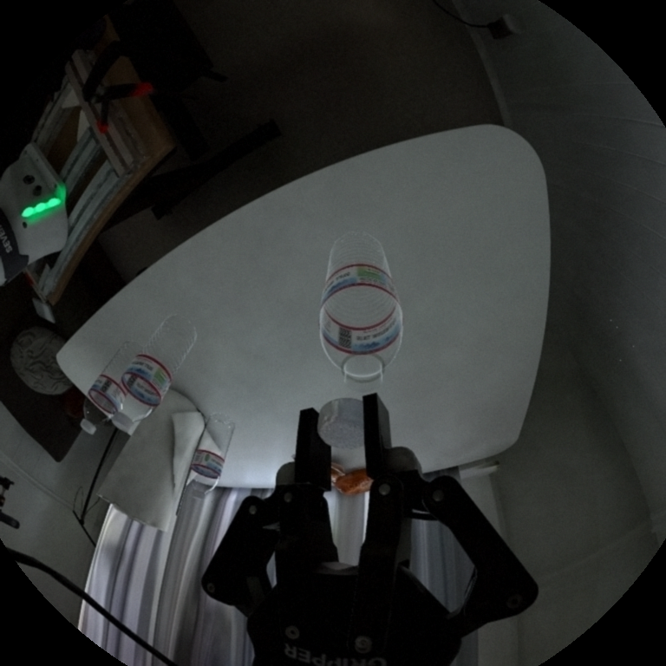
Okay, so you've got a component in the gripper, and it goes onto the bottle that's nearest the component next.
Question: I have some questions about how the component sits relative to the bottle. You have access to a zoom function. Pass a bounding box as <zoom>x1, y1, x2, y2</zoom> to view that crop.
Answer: <zoom>270, 320, 420, 470</zoom>
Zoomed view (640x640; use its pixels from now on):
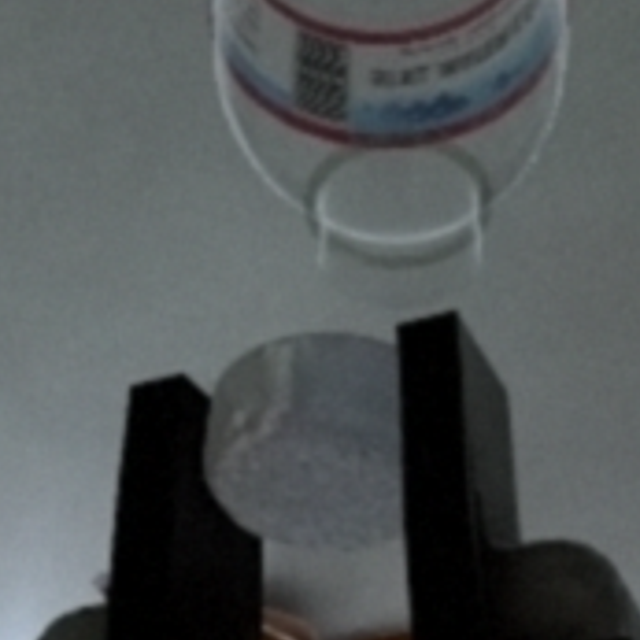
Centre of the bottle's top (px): (400, 260)
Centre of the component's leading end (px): (332, 411)
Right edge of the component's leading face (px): (453, 413)
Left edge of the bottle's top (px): (319, 261)
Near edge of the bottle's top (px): (401, 203)
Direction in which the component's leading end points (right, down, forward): [0.09, -0.54, 0.84]
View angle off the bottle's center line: 48.8 degrees
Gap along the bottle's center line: 29.6 mm
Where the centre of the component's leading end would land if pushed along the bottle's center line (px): (335, 229)
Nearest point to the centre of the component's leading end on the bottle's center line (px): (406, 440)
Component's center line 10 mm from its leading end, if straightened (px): (330, 484)
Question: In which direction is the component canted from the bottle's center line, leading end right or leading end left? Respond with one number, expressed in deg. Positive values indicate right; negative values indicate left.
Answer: 2.0
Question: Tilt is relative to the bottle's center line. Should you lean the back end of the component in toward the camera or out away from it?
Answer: away
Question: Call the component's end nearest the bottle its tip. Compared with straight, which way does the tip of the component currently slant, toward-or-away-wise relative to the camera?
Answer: Away from the camera
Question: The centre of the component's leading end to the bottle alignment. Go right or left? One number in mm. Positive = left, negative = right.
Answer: -8.8
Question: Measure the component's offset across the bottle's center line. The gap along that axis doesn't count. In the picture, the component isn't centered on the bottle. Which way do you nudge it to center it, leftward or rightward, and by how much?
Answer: Rightward, 8.8 mm
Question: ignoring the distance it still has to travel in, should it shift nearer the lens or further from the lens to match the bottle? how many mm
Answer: further from the lens, 6.6 mm
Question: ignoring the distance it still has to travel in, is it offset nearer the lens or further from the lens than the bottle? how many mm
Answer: nearer the lens, 6.6 mm
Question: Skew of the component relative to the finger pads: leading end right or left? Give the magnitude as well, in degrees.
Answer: 0.1 degrees left
